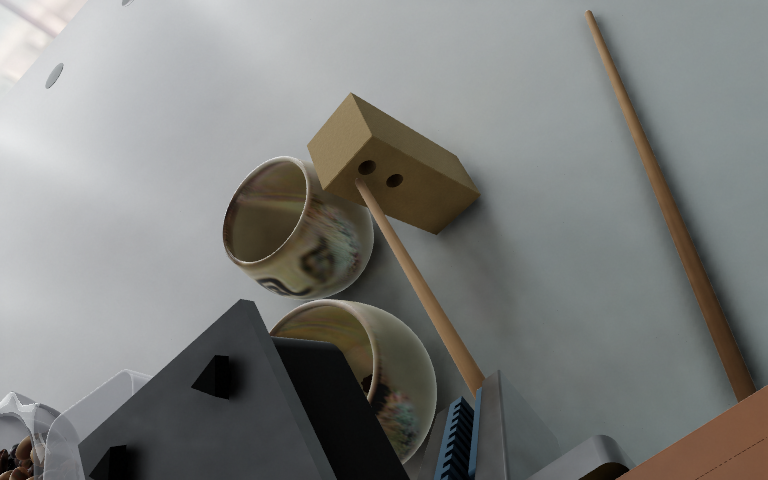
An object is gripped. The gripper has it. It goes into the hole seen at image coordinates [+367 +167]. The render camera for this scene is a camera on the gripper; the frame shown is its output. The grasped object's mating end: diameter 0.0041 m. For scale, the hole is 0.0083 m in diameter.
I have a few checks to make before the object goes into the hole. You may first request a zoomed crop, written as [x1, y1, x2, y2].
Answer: [310, 140, 410, 240]
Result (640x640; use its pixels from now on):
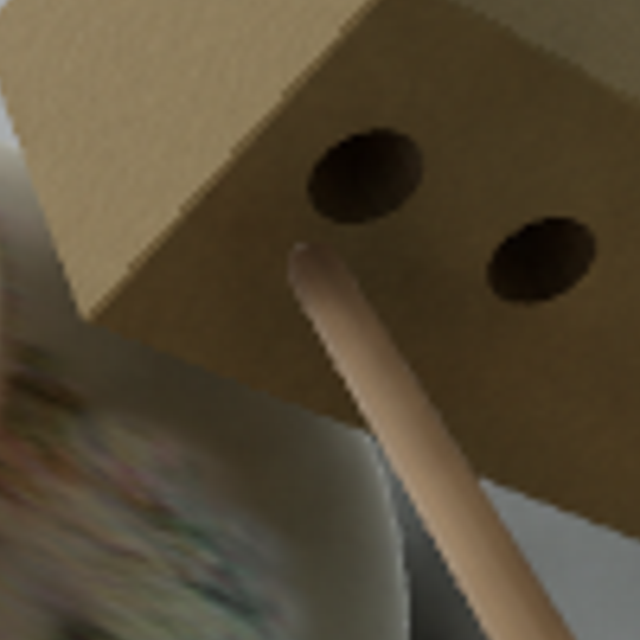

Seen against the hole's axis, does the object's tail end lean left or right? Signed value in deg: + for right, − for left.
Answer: 5

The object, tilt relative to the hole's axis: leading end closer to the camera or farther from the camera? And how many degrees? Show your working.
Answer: Leading end at (306, 254)
30 mm back along its center line: (467, 528)
If it were straight, that would be at (445, 576)
The difference has a component of 31.1 px closer to the camera
At about 9.78 px/mm, that's 31.1 / 9.78 = 3.2 mm
Its tail end leans asin(3.2 / 30) = 6° that way, so its leading end points farther from the camera
Answer: Farther, 6 deg

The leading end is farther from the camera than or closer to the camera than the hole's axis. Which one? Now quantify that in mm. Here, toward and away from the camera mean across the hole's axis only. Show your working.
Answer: Leading end at (306, 254), hole at (366, 177)
Gap along the axis ≈ 2.1 mm
Pushed straight in, it lands at (297, 233)
Its miss has a component of 22.4 px farther from the camera
Scale that way ≈ 10.29 px/mm
Offset = 22.4 / 10.29 = 2.2 mm
Answer: Farther, 2.2 mm
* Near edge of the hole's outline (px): (348, 136)
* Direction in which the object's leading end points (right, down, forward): [-0.37, -0.65, 0.67]
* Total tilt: 8 deg
